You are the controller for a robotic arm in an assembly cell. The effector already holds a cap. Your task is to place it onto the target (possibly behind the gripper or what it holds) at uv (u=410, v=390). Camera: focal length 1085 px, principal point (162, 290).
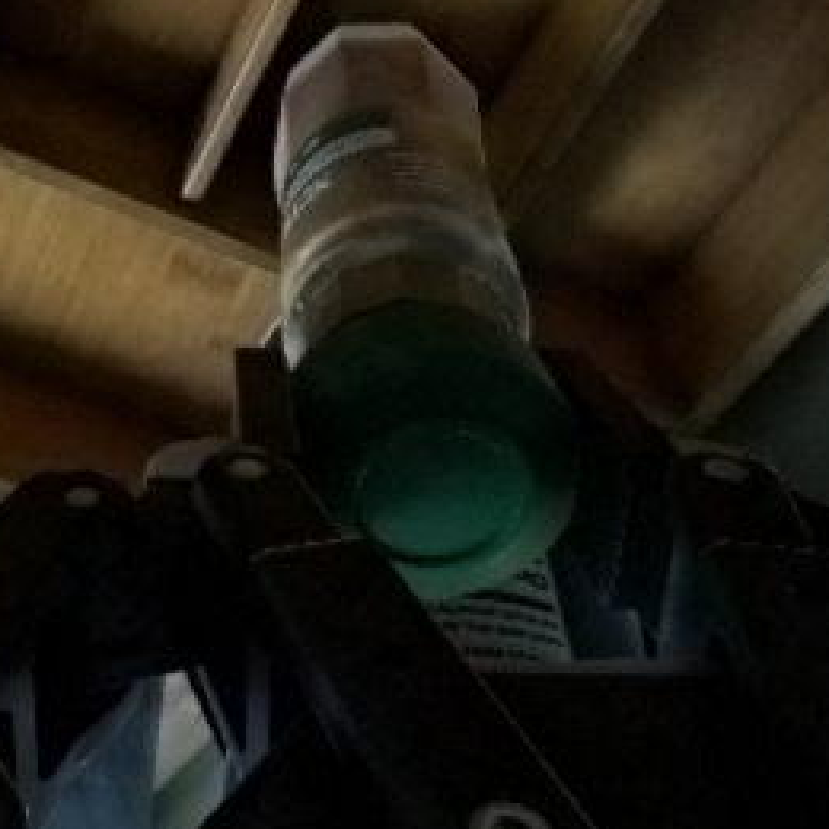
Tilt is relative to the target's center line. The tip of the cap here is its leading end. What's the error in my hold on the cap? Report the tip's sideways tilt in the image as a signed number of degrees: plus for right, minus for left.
-6°
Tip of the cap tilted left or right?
Left
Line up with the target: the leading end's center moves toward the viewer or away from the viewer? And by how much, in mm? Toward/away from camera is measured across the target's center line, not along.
away, 2 mm
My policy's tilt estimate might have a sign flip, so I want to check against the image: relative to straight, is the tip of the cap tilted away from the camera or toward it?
The tip is tilted away from the camera.
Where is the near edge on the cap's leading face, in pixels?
(394, 303)
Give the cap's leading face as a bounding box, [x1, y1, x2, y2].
[274, 301, 552, 532]
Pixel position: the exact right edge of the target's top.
(527, 378)
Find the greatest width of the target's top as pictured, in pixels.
231 px
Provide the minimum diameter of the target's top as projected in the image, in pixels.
175 px
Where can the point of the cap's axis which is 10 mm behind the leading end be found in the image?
(424, 462)
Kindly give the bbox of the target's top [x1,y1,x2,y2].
[298, 298, 527, 473]
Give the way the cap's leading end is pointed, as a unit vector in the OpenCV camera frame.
[0.03, -0.44, 0.90]
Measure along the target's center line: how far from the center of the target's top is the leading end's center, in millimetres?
10 mm
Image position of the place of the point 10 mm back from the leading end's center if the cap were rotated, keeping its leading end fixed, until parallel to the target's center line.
(418, 469)
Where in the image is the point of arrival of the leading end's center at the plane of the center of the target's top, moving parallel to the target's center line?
(406, 381)
